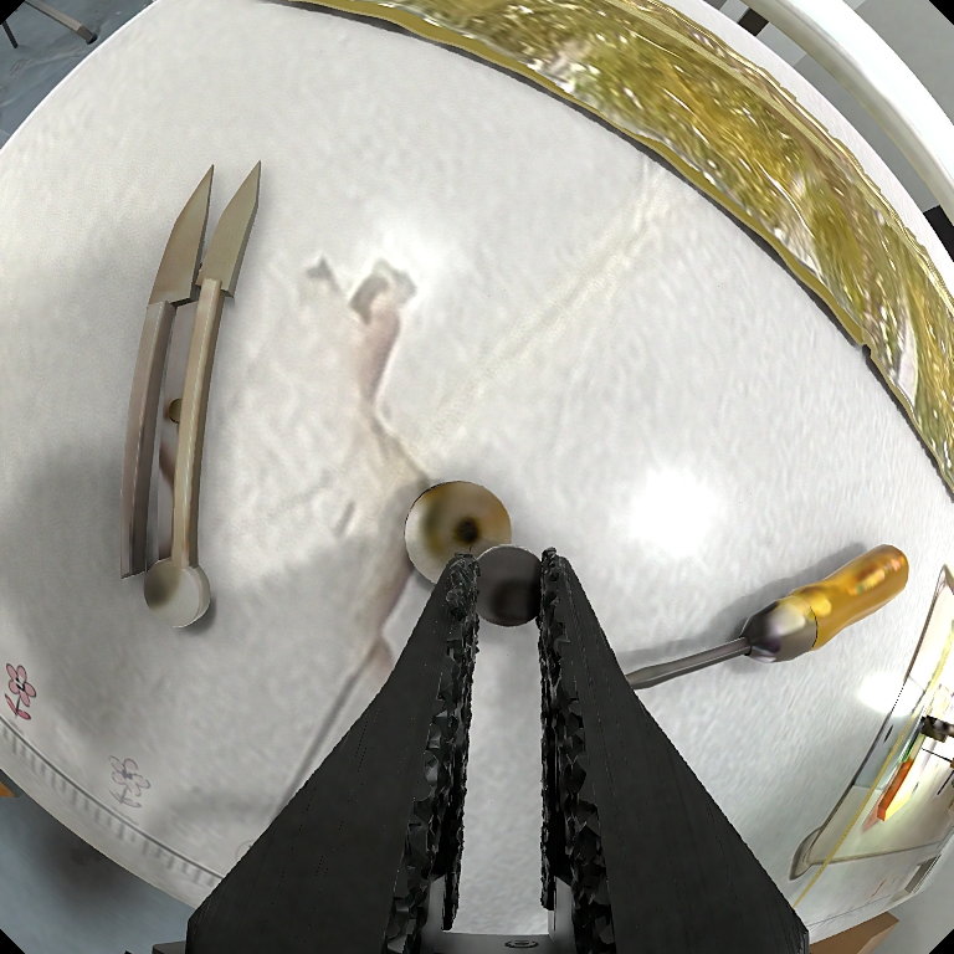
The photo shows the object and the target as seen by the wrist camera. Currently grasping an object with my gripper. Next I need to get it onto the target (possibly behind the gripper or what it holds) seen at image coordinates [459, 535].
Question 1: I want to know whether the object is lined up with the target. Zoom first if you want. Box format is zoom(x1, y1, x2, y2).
zoom(370, 460, 680, 770)
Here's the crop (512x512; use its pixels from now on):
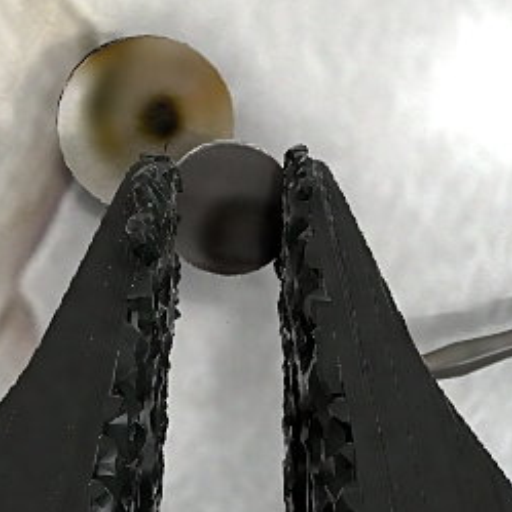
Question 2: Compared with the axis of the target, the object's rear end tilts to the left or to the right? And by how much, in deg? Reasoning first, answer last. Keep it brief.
Leading end at (228, 204)
10 mm back along its center line: (228, 221)
If it were straight, that would be at (249, 222)
The difference has a component of 20.0 px to the left
At about 8.49 px/mm, that's 20.0 / 8.49 = 2.4 mm
Its rear end leans asin(2.4 / 10) = 14° that way, so its leading end points to the right
Answer: left, 14 degrees
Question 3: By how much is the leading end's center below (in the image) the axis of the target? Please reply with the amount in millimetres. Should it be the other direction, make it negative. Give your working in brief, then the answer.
Leading end at (228, 204), target at (148, 125)
Gap along the axis ≈ 5.5 mm
Pushed straight on, it lands at (219, 196)
Its miss has a component of 73.0 px toward the bottom of the picture
Scale that way ≈ 7.4 px/mm
Offset = 73.0 / 7.4 = 9.9 mm
Answer: 9.9
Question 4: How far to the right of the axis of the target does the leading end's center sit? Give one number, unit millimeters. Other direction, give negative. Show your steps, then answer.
Leading end at (228, 204), target at (148, 125)
Gap along the axis ≈ 5.5 mm
Pushed straight on, it lands at (219, 196)
Its miss has a component of 71.3 px to the right
Scale that way ≈ 7.44 px/mm
Offset = 71.3 / 7.44 = 9.6 mm
Answer: 9.6
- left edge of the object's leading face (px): (162, 204)
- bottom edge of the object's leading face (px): (228, 268)
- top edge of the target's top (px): (147, 34)
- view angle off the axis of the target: 10 degrees
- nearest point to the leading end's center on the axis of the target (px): (153, 129)
